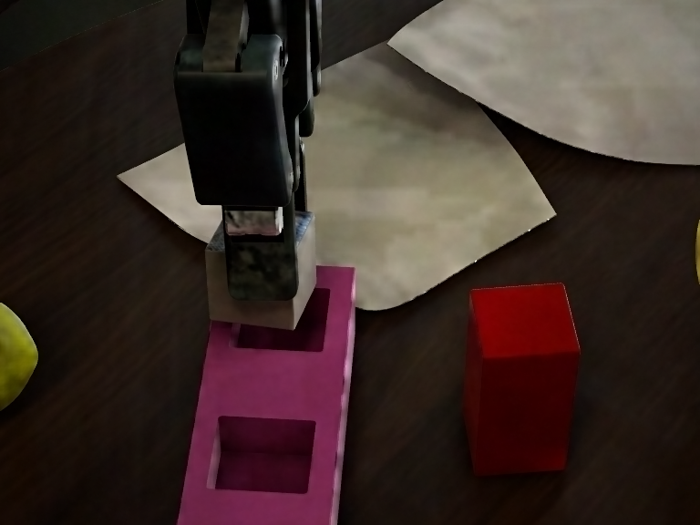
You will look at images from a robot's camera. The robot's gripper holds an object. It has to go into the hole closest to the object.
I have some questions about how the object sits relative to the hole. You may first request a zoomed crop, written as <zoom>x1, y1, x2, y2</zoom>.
<zoom>170, 210, 380, 420</zoom>
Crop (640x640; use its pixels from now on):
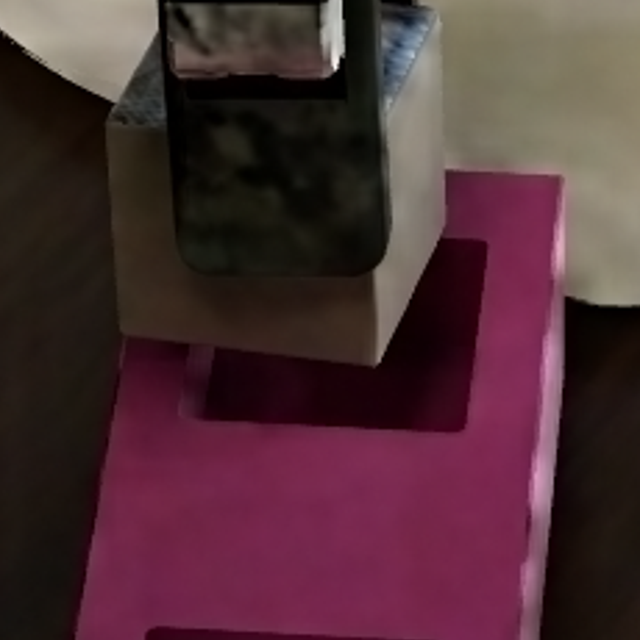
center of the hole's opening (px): (335, 327)
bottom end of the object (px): (285, 281)
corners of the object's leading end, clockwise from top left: (193, 194), (448, 225), (381, 371), (118, 339)
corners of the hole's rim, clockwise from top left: (208, 226), (488, 240), (467, 433), (177, 418)
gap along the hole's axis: 3.1 mm
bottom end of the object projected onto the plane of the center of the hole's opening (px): (286, 301)
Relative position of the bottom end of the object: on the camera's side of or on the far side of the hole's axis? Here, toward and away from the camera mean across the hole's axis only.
far side
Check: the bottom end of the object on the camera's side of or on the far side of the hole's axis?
far side
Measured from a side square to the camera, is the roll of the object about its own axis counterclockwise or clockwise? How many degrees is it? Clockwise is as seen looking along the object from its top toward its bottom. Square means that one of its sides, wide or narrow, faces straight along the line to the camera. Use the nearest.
clockwise, 19°
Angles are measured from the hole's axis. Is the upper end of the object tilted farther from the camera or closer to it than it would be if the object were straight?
farther
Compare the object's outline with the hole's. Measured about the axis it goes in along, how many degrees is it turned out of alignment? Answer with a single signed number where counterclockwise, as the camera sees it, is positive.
-10 degrees
